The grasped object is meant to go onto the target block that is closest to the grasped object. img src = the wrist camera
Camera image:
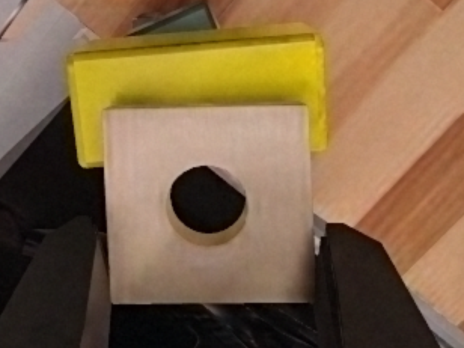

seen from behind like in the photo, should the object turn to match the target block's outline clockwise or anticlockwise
anticlockwise
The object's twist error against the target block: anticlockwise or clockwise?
The twist error is clockwise.
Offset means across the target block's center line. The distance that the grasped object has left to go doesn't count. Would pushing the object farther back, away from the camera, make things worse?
Yes
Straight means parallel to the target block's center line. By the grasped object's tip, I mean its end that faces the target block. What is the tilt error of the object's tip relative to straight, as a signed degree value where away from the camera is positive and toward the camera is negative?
+9°
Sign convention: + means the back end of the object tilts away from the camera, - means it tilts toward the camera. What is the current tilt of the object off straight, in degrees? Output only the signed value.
-9
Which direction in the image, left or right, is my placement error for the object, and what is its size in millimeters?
Right, 4.0 mm
